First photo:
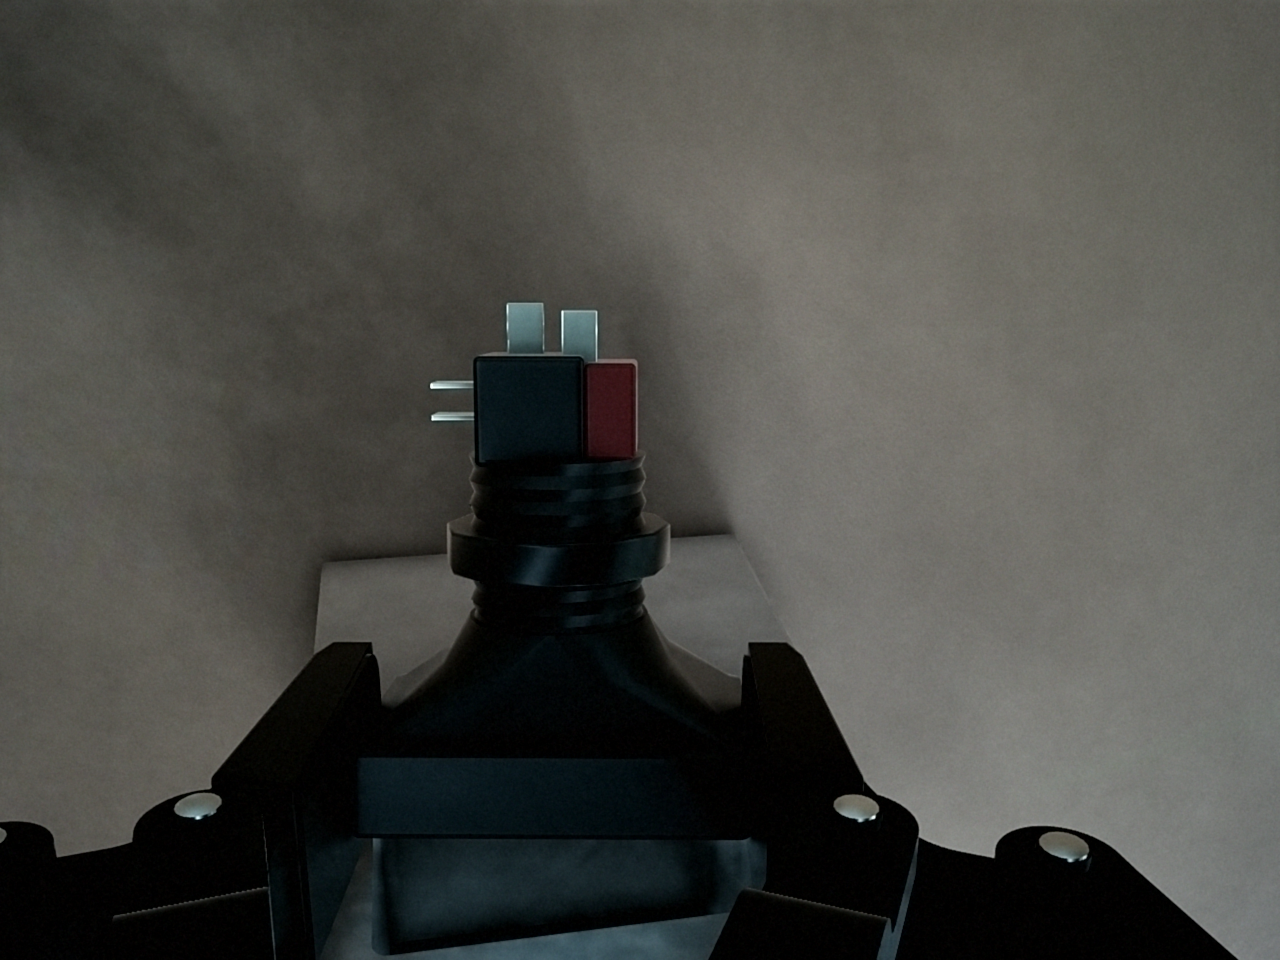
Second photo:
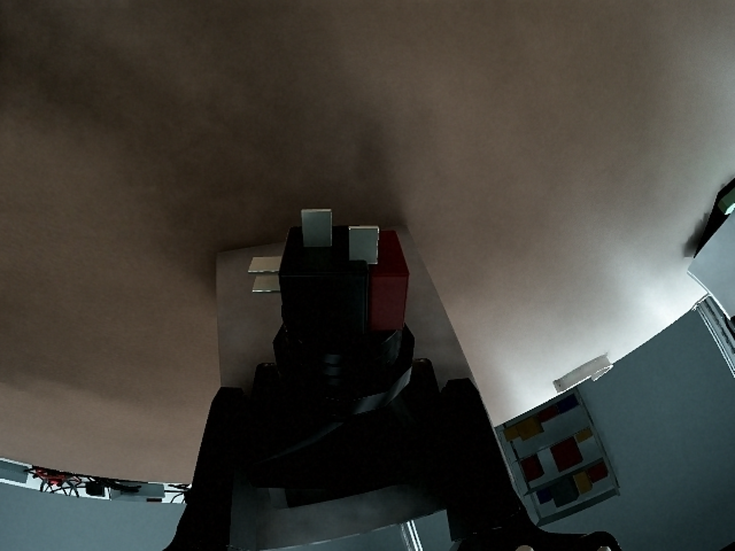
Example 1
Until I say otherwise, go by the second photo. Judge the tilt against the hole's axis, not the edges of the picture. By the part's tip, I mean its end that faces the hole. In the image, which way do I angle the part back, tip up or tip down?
Tip up
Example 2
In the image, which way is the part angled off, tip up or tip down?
Tip down
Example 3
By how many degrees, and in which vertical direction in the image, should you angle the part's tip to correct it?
18.0° up
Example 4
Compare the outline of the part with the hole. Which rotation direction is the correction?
Counterclockwise
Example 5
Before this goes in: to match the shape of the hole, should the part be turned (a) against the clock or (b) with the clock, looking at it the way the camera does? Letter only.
a
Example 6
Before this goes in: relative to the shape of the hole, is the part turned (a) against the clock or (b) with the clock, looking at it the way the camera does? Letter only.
b
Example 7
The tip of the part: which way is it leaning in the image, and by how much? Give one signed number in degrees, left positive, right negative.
-2.6°
